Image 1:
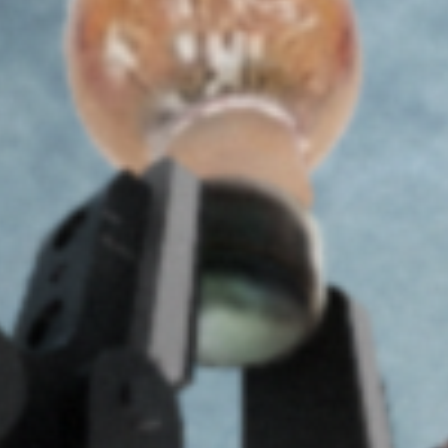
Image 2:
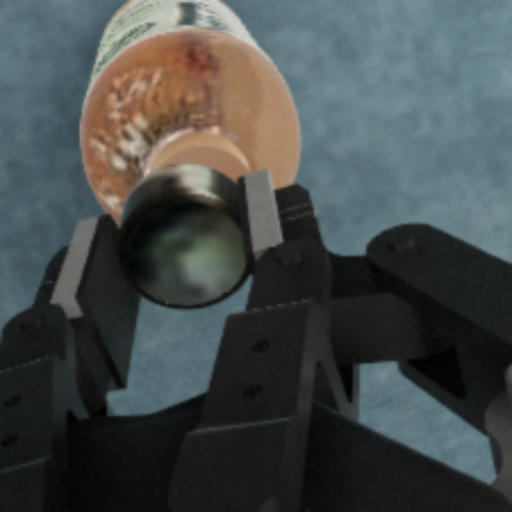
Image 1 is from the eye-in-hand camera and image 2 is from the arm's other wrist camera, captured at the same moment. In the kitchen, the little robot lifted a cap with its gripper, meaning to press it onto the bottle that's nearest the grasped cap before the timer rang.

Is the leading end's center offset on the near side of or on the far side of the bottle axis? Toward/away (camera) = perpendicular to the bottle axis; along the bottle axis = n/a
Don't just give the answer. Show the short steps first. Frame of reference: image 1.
Image 1: leading end at [228, 241], bottle at [239, 205]
Image 2: leading end at [187, 222], bottle at [202, 198]
Let g be the gap along the axis, d the offset away from image 1's camera, and s the offset to the right in image 1
s ≈ -2.7 mm
In image 1 it looks 5.4 mm out along the axis: 0.69 g + 0.73 d + 0.01 s = 5.4
In image 2 it looks -4.3 mm across the axis (right is positive): 0.86 d + 0.52 s = -4.3
Solving: g = 11.4 mm, d = -3.4 mm
So: Near side

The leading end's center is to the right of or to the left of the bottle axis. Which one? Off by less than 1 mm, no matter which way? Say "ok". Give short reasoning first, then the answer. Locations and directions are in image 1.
Leading end at [228, 241], bottle at [239, 205]
Gap along the axis ≈ 11.5 mm
Pushed straight on, it lands at [221, 193]
Its miss has a component of 15.4 px left
Scale that way ≈ 5.75 px/mm
Offset = 15.4 / 5.75 = 2.7 mm
So: Left

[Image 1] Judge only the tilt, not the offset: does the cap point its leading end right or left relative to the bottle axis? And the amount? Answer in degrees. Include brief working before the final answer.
Leading end at [228, 241]
10 mm back along its center line: [225, 290]
If it were straight, that would be at [234, 288]
The difference has a component of 9.8 px left
At about 6.58 px/mm, that's 9.8 / 6.58 = 1.5 mm
Its tail end leans asin(1.5 / 10) = 9° that way, so its leading end points right
So: 9 degrees right
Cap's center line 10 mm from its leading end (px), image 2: [187, 245]
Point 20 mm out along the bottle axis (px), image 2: [208, 230]
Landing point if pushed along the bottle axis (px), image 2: [184, 204]
